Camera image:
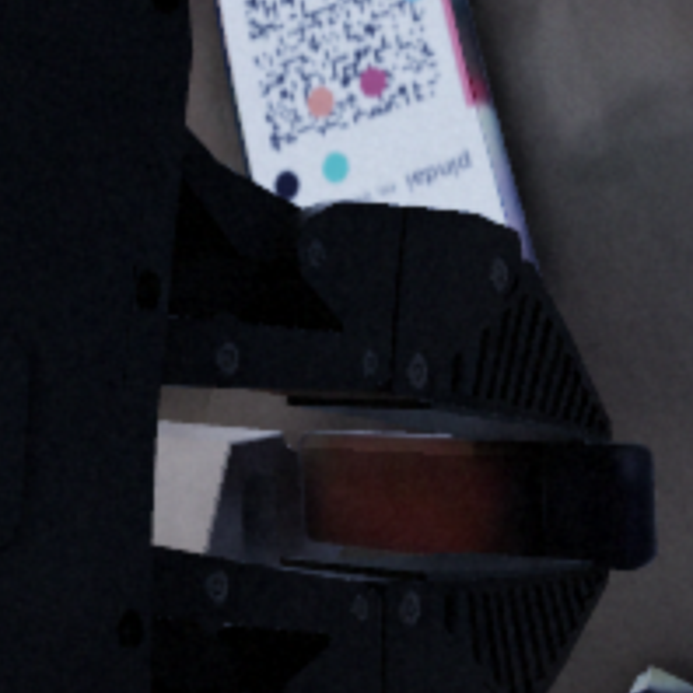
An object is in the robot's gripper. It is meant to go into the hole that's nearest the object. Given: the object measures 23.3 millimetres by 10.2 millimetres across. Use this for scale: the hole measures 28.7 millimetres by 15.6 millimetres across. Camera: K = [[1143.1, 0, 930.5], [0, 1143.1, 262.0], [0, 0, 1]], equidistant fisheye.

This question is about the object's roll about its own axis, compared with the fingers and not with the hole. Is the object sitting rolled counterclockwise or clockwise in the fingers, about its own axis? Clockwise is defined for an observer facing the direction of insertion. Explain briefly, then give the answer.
Across its leading end, its midline runs from (308, 432) to (314, 539)
Square in the fingers, that would run from (314, 432) to (309, 539)
So it's rolled about 8° counterclockwise
Final answer: Counterclockwise
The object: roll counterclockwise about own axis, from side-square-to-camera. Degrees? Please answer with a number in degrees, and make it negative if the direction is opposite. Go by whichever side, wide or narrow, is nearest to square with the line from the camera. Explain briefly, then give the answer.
Across its leading end, its midline runs from (308, 432) to (314, 539)
Square to the camera, that would run from (314, 432) to (309, 539)
So it's rolled about 9° counterclockwise
Final answer: 9
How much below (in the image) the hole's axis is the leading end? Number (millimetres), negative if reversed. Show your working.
Leading end at (311, 485), hole at (260, 544)
Gap along the axis ≈ 4.5 mm
Pushed straight in, it lands at (292, 484)
Its miss has a component of 62.9 px up in the image
Scale that way ≈ 4.89 px/mm
Offset = 62.9 / 4.89 = 12.9 mm
Final answer: -12.9
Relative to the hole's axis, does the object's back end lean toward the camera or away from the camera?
Toward
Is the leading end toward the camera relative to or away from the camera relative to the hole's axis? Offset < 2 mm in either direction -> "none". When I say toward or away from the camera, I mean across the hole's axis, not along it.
Away
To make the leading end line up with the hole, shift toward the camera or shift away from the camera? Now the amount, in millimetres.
Toward, 14.2 mm
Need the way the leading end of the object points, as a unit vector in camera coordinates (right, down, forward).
[-0.97, 0.05, 0.23]
